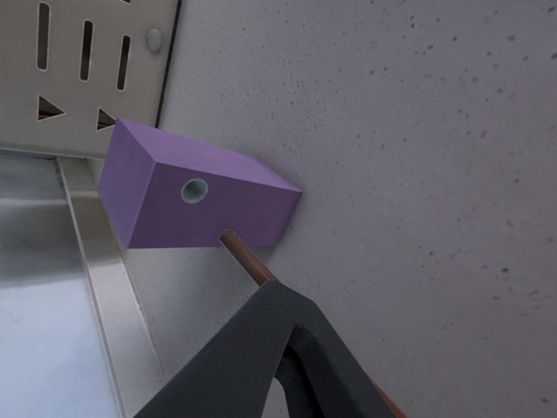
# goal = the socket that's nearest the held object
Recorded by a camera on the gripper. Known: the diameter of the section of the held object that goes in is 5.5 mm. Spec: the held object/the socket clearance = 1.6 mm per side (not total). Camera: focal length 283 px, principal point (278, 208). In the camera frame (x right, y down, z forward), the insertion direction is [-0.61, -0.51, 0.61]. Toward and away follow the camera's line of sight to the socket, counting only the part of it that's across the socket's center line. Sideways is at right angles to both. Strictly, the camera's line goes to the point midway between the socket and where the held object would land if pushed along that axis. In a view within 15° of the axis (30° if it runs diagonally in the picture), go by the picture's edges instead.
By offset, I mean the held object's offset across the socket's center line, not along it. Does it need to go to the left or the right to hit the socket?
right
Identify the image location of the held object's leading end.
(224, 234)
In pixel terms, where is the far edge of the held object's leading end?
(227, 236)
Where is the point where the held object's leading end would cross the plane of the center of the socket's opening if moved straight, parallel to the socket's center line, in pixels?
(186, 191)
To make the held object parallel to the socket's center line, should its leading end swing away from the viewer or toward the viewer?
Away
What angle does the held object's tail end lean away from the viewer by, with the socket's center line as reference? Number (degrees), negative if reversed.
14
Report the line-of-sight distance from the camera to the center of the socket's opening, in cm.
10.7 cm
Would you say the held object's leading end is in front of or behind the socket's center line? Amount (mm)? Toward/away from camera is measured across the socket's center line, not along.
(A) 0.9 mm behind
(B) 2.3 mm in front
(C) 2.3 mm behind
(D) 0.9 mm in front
B
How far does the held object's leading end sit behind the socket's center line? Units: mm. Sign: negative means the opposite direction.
-2.3
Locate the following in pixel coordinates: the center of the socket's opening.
(194, 191)
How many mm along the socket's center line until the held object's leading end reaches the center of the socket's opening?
27.1 mm
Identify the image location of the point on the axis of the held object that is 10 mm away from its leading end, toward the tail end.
(245, 257)
